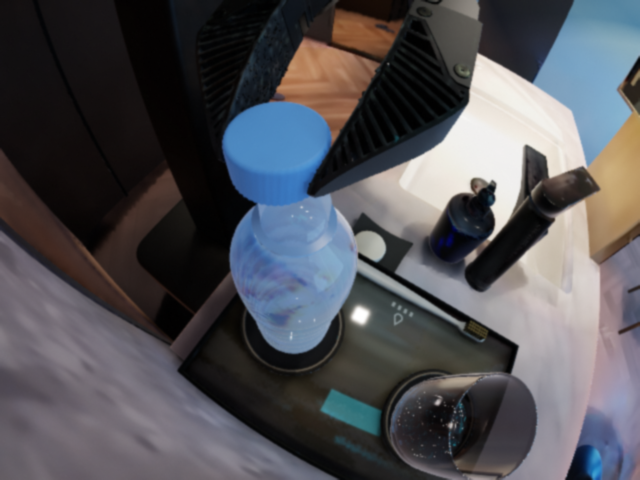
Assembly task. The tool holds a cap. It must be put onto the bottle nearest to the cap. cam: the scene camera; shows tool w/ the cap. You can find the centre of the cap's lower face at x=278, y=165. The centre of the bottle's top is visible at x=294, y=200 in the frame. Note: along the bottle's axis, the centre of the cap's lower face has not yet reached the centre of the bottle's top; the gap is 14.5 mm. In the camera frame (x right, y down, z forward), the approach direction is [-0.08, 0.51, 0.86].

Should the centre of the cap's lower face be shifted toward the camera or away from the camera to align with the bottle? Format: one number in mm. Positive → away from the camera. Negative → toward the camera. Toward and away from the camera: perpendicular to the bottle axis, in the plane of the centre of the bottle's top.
-2.5
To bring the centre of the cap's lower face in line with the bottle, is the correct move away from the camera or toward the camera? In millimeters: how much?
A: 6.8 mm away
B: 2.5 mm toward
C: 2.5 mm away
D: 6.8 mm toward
B
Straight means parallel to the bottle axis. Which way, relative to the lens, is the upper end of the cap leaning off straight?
Toward the lens
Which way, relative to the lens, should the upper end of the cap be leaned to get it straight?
Away from the lens
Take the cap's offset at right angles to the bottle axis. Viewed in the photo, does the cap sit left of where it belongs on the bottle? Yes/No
Yes
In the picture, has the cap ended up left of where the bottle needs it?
Yes
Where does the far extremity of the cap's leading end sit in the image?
x=279, y=132
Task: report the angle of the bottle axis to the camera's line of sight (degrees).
38 degrees
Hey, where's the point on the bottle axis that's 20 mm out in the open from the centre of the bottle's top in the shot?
x=295, y=157
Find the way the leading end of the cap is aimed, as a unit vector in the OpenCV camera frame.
[-0.06, 0.45, 0.89]
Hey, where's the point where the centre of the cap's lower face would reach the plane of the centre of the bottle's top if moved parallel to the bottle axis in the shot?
x=279, y=194
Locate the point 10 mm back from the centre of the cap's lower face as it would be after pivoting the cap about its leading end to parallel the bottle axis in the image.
x=277, y=140
